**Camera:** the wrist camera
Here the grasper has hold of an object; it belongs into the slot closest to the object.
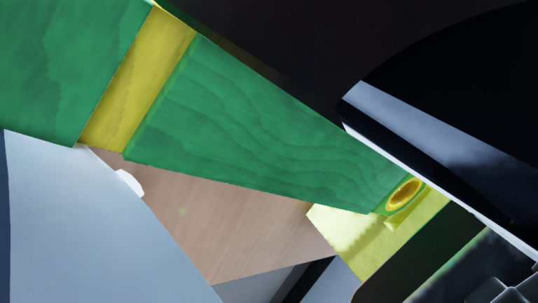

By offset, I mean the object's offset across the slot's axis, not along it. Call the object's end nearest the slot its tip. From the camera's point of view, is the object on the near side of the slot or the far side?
The near side.
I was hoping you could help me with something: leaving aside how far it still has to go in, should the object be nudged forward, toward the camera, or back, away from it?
back
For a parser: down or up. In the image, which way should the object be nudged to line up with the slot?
down
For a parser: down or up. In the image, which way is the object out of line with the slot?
up
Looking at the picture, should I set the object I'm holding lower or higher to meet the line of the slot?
lower
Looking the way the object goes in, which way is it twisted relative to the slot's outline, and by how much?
Clockwise, 2°
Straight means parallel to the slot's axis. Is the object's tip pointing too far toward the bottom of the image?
Yes
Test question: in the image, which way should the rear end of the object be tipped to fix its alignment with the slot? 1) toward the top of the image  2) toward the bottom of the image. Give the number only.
2
